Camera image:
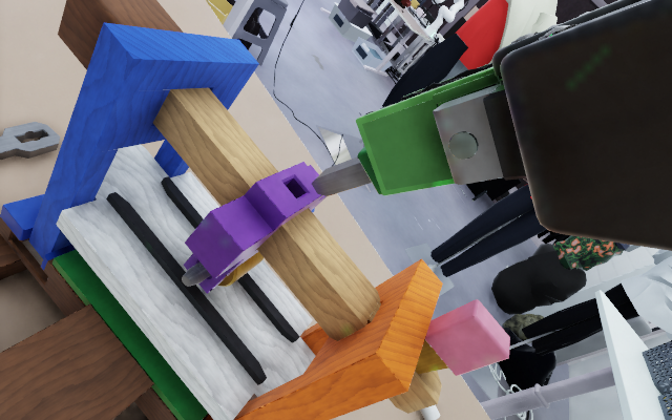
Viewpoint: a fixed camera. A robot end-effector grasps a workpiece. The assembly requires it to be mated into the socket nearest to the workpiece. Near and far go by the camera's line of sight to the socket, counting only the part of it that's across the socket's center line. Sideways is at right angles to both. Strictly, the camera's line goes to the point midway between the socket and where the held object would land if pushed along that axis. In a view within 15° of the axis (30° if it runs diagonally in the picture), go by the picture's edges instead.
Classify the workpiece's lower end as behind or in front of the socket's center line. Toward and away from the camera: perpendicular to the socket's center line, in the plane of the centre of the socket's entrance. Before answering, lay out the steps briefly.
Bottom at (317, 185), socket at (296, 186)
Gap along the axis ≈ 11.7 mm
Pushed straight in, it lands at (299, 202)
Its miss has a component of 8.6 px toward the viewer
Scale that way ≈ 1.41 px/mm
Offset = 8.6 / 1.41 = 6.1 mm
Answer: In front
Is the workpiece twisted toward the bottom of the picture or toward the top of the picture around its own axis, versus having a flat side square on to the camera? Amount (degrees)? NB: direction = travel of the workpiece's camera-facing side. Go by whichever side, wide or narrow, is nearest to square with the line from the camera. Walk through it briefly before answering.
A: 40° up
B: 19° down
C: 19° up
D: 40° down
Across its bottom, its midline runs from (313, 179) to (321, 191)
Square to the camera, that would run from (314, 178) to (319, 192)
So it's rolled about 19° toward the bottom of the picture
Answer: B
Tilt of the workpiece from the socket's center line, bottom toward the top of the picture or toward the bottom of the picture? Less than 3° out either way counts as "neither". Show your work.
Bottom at (317, 185)
20 mm back along its center line: (357, 171)
If it were straight, that would be at (351, 152)
The difference has a component of 17.1 px toward the bottom of the picture
At about 2.85 px/mm, that's 17.1 / 2.85 = 6.0 mm
Its top leans asin(6.0 / 20) = 17° that way, so its bottom points toward the top of the picture
Answer: Up
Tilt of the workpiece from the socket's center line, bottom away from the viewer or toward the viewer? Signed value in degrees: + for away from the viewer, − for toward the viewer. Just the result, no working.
14
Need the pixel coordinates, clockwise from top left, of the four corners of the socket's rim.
(282, 181), (294, 175), (308, 192), (297, 198)
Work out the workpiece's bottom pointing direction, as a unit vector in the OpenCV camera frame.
[-0.73, 0.19, 0.66]
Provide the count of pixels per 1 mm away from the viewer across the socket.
1.4
